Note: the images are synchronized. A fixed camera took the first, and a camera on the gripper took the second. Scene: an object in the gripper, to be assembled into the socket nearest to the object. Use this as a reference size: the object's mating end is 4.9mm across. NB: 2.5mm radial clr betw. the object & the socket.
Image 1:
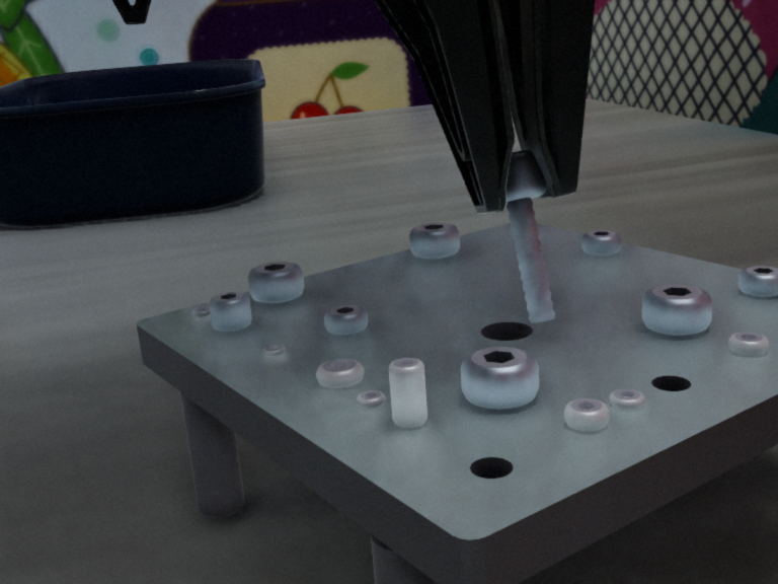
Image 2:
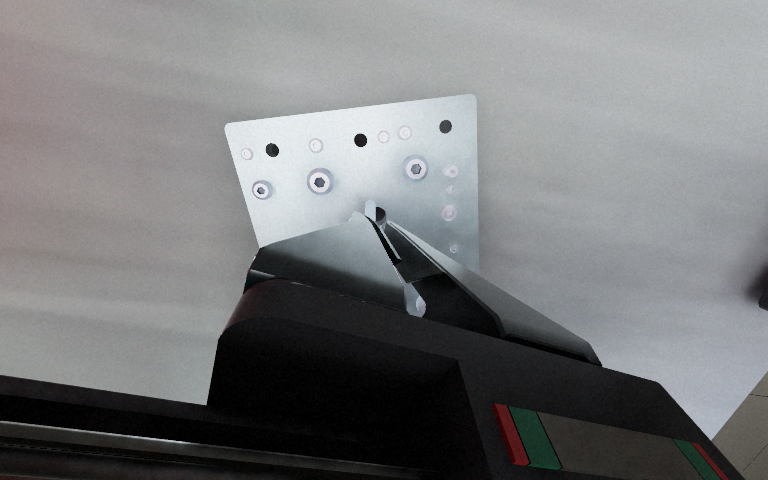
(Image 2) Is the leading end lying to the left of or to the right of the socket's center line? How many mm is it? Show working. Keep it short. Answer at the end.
Leading end at [370, 203], socket at [376, 216]
Gap along the axis ≈ 3.5 mm
Pushed straight in, it lands at [370, 202]
Its miss has a component of 6.2 px to the left
Scale that way ≈ 2.0 px/mm
Offset = 6.2 / 2.0 = 3.1 mm
Final answer: 3.1 mm left
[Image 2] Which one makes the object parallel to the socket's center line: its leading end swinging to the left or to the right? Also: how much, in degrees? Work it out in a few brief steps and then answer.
Leading end at [370, 203]
10 mm back along its center line: [370, 215]
If it were straight, that would be at [370, 208]
The difference has a component of 0.8 px to the left
At about 2.21 px/mm, that's 0.8 / 2.21 = 0.4 mm
Its rear end leans asin(0.4 / 10) = 2° that way, so its leading end points to the right
Final answer: 2 degrees left
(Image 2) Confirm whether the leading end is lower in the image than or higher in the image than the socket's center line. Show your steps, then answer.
Leading end at [370, 203], socket at [376, 216]
Gap along the axis ≈ 3.5 mm
Pushed straight in, it lands at [370, 202]
Its miss has a component of 14.6 px toward the top of the picture
Scale that way ≈ 1.96 px/mm
Offset = 14.6 / 1.96 = 7.4 mm
Final answer: higher
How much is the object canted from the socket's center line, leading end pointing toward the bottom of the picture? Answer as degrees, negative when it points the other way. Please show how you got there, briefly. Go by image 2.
Leading end at [370, 203]
10 mm back along its center line: [370, 215]
If it were straight, that would be at [370, 208]
The difference has a component of 7.3 px toward the bottom of the picture
At about 2.16 px/mm, that's 7.3 / 2.16 = 3.4 mm
Its rear end leans asin(3.4 / 10) = 20° that way, so its leading end points toward the top of the picture
Final answer: -20
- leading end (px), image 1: [542, 321]
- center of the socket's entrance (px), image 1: [506, 331]
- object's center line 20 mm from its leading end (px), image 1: [521, 215]
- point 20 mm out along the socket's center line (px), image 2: [378, 228]
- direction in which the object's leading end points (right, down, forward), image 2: [-0.02, -0.63, 0.78]
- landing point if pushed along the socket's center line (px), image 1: [543, 338]
